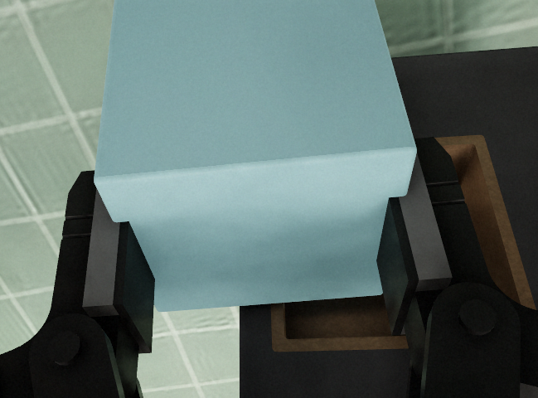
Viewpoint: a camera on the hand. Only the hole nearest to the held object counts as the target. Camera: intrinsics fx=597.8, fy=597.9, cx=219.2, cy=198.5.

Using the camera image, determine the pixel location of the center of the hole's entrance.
x=387, y=233
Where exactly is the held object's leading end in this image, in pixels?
x=260, y=210
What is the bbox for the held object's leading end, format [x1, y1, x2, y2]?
[156, 123, 383, 313]
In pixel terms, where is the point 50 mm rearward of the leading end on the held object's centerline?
x=243, y=58
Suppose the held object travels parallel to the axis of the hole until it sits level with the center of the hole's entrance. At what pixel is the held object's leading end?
x=262, y=222
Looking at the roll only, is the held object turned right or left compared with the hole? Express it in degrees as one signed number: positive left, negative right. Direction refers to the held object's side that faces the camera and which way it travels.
-3
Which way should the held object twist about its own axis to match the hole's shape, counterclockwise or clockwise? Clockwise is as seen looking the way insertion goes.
clockwise
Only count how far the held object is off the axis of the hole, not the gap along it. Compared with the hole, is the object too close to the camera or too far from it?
Too far
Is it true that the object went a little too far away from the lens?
Yes
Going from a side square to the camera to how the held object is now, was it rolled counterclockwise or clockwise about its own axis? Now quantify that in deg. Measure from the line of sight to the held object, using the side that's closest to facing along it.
clockwise, 1 degree
